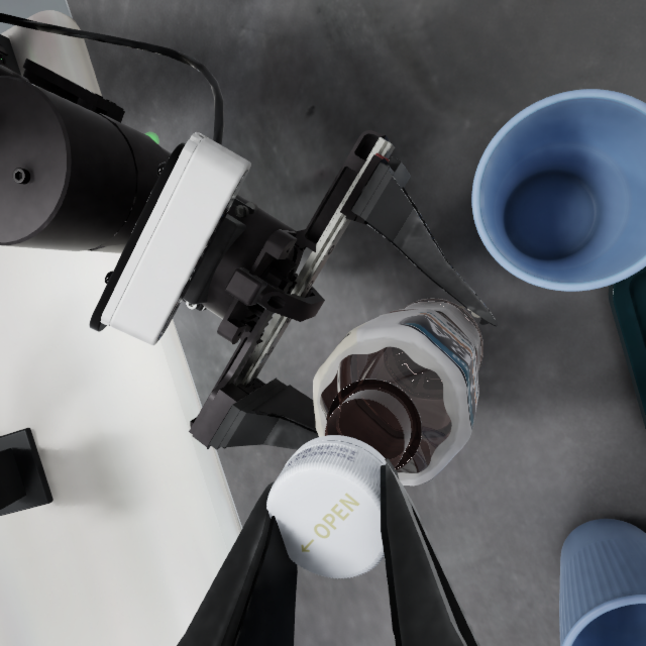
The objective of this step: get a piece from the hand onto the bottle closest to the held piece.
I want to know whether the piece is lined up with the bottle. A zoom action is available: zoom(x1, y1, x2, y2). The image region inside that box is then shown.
zoom(210, 310, 440, 540)
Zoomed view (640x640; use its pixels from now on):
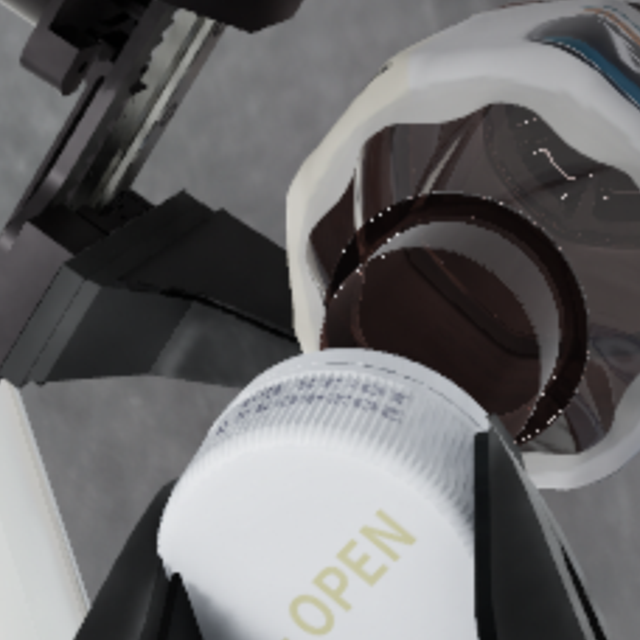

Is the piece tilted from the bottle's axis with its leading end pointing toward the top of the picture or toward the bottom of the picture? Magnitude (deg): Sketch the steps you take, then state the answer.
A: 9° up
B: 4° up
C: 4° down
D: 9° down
Leading end at (366, 498)
10 mm back along its center line: (338, 560)
If it were straight, that would be at (335, 544)
The difference has a component of 16.9 px toward the bottom of the picture
At about 11.35 px/mm, that's 16.9 / 11.35 = 1.5 mm
Its rear end leans asin(1.5 / 10) = 9° that way, so its leading end points toward the top of the picture
Answer: A

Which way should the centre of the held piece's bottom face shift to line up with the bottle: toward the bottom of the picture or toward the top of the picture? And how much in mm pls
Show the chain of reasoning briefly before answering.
Leading end at (366, 498), bottle at (427, 360)
Gap along the axis ≈ 25.5 mm
Pushed straight on, it lands at (428, 407)
Its miss has a component of 47.1 px toward the bottom of the picture
Scale that way ≈ 9.08 px/mm
Offset = 47.1 / 9.08 = 5.2 mm
Answer: up, 5.2 mm
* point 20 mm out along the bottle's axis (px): (380, 423)
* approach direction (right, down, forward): [0.29, -0.09, 0.95]
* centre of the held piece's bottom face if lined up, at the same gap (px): (365, 443)
